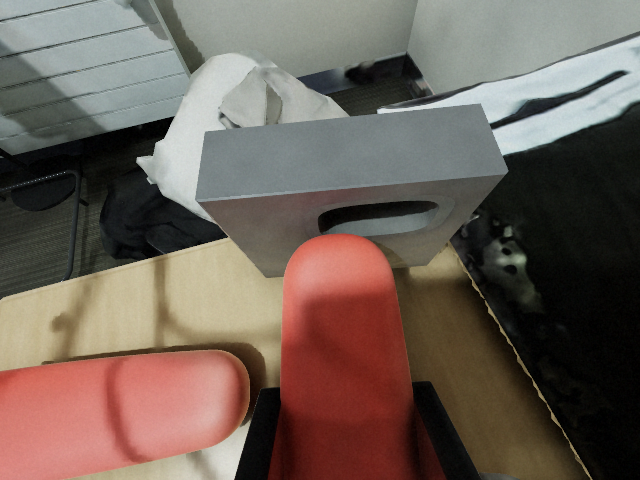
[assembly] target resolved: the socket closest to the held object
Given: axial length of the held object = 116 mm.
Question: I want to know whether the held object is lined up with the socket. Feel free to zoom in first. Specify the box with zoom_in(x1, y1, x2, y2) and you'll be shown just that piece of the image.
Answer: zoom_in(170, 90, 560, 480)
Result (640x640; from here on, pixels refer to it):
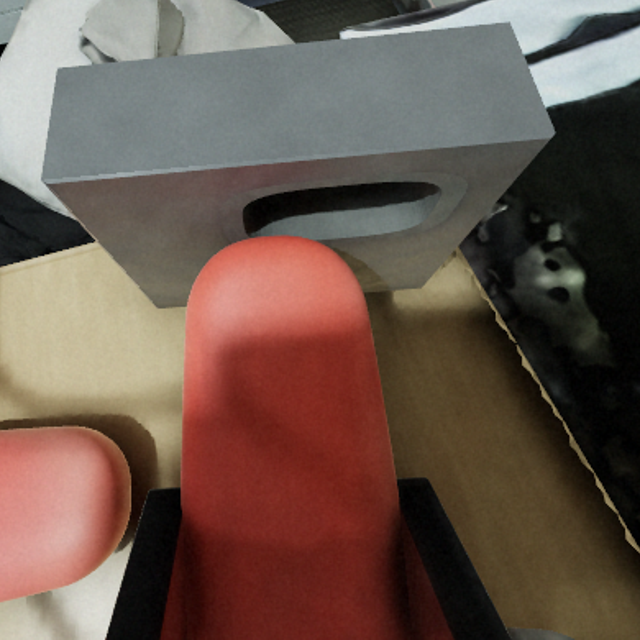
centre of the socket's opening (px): (338, 215)
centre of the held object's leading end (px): (270, 237)
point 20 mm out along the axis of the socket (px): (353, 312)
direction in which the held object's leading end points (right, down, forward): [-0.06, -0.99, 0.11]
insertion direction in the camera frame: [-0.06, -0.91, 0.41]
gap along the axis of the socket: 3.8 mm
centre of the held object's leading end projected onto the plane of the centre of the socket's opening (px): (268, 220)
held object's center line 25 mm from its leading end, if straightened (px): (281, 366)

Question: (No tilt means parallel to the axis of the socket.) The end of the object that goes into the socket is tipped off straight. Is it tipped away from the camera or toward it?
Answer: toward

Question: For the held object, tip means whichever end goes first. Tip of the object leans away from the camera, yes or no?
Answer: No

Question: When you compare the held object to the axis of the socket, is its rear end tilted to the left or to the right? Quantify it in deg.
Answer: left, 2.7°

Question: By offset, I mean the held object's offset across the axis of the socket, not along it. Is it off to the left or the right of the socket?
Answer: left

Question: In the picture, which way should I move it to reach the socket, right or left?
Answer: right
